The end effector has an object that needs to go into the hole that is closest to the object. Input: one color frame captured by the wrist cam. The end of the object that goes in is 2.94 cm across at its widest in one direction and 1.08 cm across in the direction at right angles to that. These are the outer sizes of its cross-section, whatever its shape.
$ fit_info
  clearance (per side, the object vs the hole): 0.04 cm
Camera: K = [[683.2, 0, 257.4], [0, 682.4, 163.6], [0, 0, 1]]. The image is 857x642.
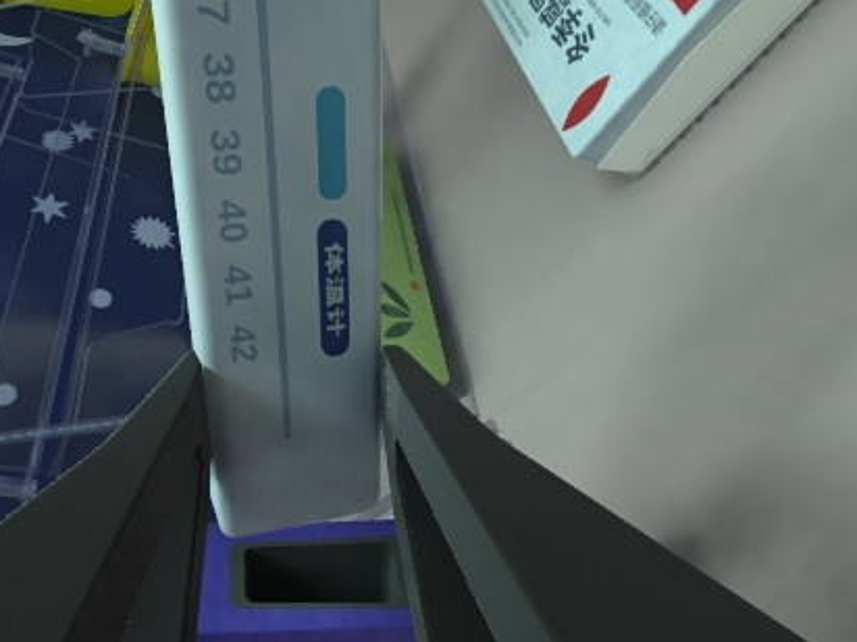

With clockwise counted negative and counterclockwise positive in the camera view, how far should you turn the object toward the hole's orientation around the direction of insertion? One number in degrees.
-14°
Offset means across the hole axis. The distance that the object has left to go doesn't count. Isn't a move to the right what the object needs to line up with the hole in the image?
Yes
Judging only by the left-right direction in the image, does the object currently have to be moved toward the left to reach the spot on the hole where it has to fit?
No
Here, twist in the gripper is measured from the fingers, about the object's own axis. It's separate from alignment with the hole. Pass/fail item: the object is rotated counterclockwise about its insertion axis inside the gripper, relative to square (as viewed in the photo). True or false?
True
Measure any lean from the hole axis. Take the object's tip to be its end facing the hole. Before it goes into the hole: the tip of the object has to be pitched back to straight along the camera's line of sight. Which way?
Away from the lens
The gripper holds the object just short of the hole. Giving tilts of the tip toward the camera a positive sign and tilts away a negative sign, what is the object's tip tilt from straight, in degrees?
+10°
